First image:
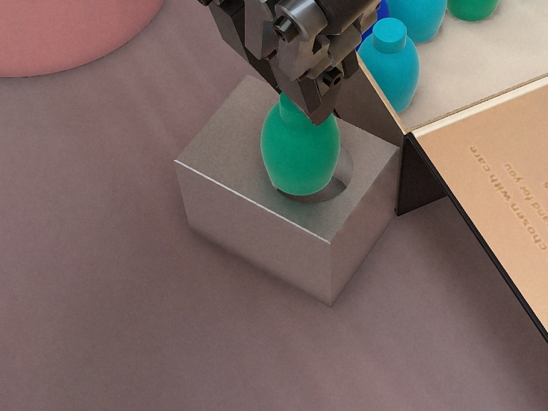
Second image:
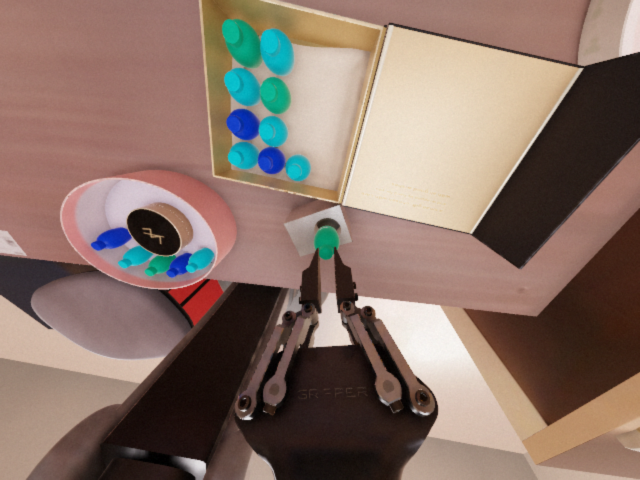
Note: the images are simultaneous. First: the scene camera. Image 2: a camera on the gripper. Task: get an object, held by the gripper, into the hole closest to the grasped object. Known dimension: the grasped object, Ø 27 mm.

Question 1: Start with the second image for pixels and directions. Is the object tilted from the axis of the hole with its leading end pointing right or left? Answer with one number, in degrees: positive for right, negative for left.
-1

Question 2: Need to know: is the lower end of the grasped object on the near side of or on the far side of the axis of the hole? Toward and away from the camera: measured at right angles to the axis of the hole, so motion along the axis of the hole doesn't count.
far side

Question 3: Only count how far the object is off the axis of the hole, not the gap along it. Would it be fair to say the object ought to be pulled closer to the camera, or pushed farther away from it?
pulled
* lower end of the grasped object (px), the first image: (300, 169)
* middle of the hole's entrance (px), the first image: (310, 167)
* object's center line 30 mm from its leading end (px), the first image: (300, 118)
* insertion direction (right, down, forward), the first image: [0.05, 0.54, 0.84]
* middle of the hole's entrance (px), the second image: (327, 230)
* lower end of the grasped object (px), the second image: (327, 234)
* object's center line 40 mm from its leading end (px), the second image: (325, 253)
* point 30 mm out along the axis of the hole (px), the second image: (326, 244)
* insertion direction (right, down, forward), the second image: [0.08, -0.48, 0.87]
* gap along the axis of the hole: 1.9 mm
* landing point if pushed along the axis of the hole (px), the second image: (327, 233)
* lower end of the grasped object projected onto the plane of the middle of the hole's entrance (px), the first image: (300, 172)

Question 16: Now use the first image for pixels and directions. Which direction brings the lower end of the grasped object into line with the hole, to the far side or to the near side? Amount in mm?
far side, 2.1 mm

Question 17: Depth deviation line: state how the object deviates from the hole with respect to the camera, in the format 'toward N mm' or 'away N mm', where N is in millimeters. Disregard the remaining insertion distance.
toward 2.1 mm
